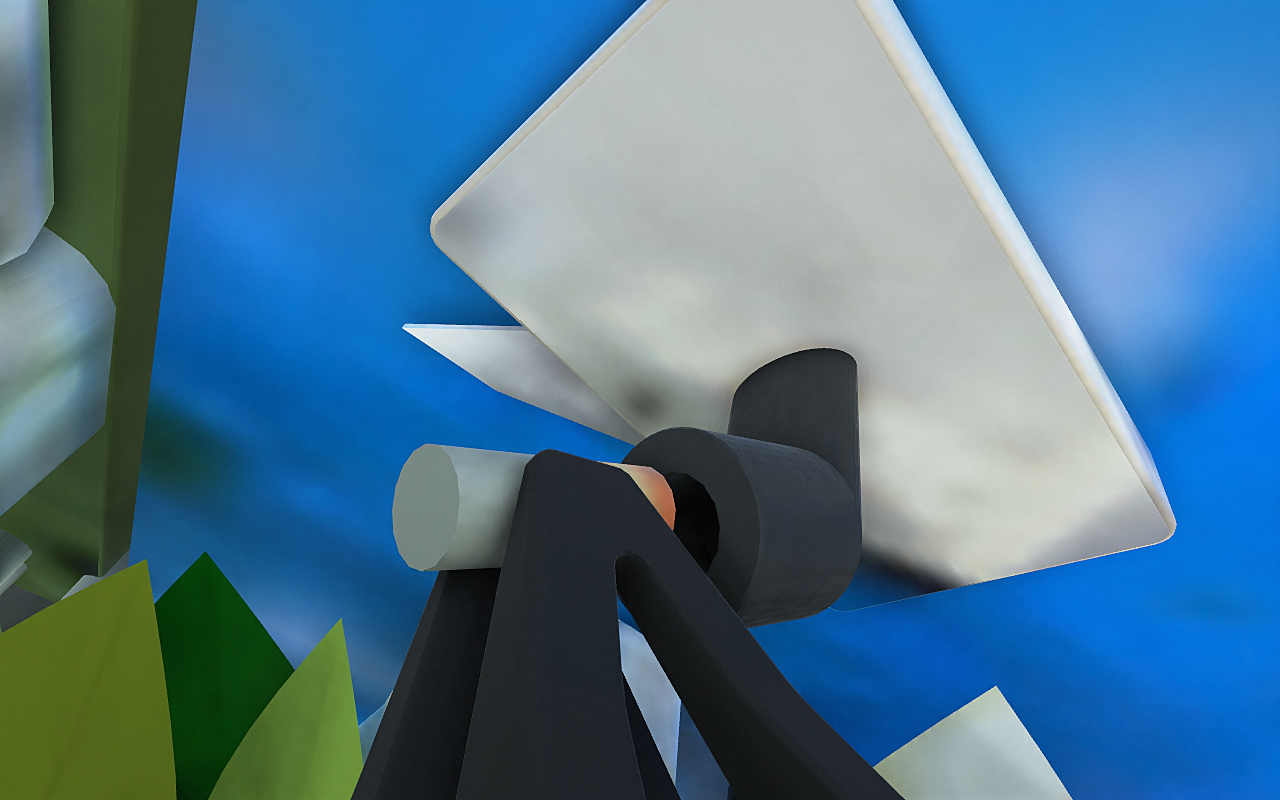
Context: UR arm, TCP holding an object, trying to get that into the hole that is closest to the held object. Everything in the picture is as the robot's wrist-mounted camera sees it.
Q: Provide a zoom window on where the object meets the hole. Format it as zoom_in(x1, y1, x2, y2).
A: zoom_in(310, 320, 790, 800)
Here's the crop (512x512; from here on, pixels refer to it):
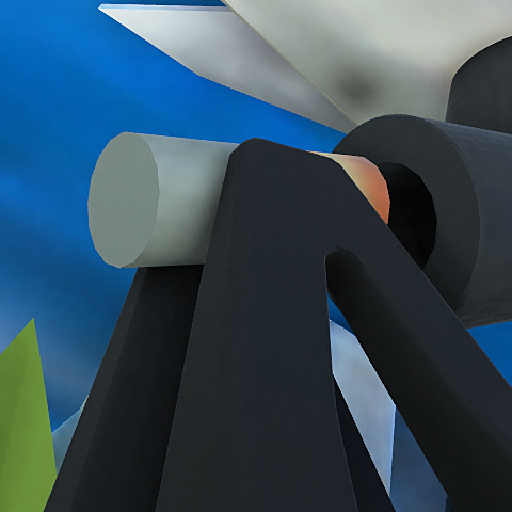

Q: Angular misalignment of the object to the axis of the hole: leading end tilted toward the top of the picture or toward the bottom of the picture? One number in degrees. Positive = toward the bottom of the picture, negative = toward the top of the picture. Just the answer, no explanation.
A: 0

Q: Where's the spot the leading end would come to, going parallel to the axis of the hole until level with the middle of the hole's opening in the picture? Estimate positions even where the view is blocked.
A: (404, 207)

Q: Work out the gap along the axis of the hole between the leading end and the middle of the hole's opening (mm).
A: 12

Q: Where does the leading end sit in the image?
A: (351, 205)

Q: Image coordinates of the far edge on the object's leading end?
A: (315, 204)

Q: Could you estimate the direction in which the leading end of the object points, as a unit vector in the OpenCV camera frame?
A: [0.67, 0.14, 0.73]

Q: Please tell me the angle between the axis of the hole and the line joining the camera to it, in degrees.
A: 39

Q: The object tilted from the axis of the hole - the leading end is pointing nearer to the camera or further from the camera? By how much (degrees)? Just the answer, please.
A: 0 degrees

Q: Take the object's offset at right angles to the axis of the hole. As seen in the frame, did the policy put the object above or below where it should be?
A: Above

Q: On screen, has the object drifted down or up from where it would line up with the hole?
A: Up

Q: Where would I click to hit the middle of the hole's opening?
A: (386, 223)

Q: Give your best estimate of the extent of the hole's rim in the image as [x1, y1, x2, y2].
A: [342, 162, 436, 286]

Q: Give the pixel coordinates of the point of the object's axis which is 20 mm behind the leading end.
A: (238, 201)

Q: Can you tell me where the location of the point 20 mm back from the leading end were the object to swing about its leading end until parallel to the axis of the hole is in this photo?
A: (238, 200)

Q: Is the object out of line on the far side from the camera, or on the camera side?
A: On the camera side, 4 mm.

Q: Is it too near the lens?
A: Yes

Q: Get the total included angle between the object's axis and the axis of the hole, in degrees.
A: 0
